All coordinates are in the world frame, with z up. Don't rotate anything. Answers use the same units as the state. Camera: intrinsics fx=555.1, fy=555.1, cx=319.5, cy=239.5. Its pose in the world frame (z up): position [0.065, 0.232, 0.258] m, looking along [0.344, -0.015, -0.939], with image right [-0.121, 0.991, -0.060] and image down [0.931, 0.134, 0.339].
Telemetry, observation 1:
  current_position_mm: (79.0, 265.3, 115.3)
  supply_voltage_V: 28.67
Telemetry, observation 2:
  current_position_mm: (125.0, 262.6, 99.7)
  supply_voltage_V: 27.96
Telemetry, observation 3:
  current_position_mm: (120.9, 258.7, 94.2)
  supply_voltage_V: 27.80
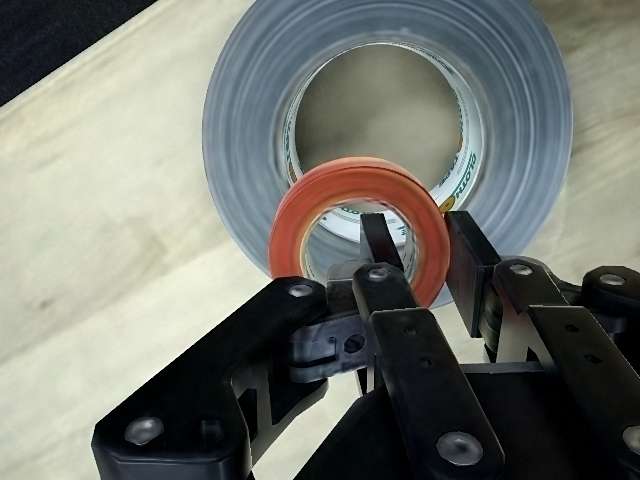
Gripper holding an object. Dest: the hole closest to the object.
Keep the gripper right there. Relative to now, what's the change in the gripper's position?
(0.0, 0.0, 0.0)
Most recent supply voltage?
27.80 V
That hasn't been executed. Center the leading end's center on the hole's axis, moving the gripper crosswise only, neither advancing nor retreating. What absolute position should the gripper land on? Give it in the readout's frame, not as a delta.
(97.8, 265.1, 94.2)
